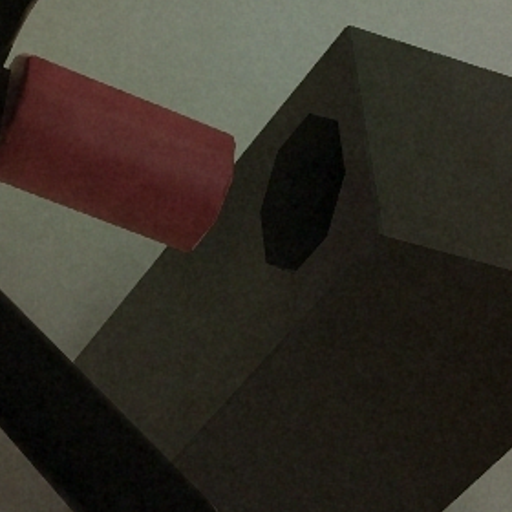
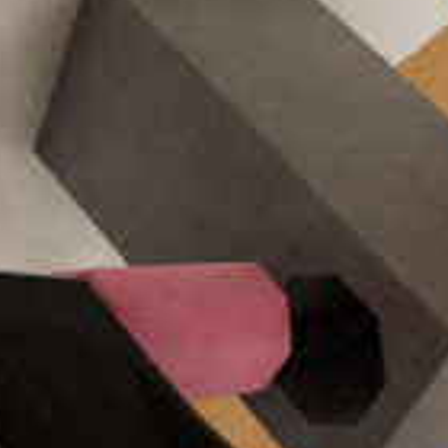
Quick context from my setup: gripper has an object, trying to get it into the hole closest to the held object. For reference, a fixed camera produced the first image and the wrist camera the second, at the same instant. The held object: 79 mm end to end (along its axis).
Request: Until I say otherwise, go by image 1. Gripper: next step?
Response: Tilt the object's tail end 6° down in the image and 7° toward the camera, pivoting on its leading end. Move the object 3.8 mm up in the image and 6.4 mm toward the camera. Then guide it straight in.

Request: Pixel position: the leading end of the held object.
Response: [208, 193]

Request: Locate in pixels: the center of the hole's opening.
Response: [301, 192]

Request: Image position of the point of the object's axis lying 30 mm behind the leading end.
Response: [28, 123]

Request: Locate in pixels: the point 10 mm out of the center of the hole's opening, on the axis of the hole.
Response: [244, 176]

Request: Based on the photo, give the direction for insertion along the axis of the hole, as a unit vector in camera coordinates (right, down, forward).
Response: [0.86, 0.26, 0.44]

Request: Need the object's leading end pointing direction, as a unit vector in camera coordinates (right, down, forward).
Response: [0.87, 0.36, 0.33]

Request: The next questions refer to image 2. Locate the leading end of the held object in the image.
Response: [244, 326]

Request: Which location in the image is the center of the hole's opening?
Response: [322, 351]

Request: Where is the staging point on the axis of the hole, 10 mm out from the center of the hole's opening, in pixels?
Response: [278, 364]

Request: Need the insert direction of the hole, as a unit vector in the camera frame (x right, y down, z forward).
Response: [0.72, -0.22, 0.66]

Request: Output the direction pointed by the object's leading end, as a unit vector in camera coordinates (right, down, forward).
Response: [0.66, -0.11, 0.74]

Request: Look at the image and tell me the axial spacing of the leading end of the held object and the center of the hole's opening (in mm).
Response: 12.0 mm

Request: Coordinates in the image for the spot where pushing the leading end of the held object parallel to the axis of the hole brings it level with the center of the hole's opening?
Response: [298, 312]

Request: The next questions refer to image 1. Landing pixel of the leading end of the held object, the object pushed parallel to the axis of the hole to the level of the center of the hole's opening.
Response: [276, 211]

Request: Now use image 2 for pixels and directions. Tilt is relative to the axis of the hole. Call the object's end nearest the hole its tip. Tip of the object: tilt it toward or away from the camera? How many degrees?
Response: Toward, 7°
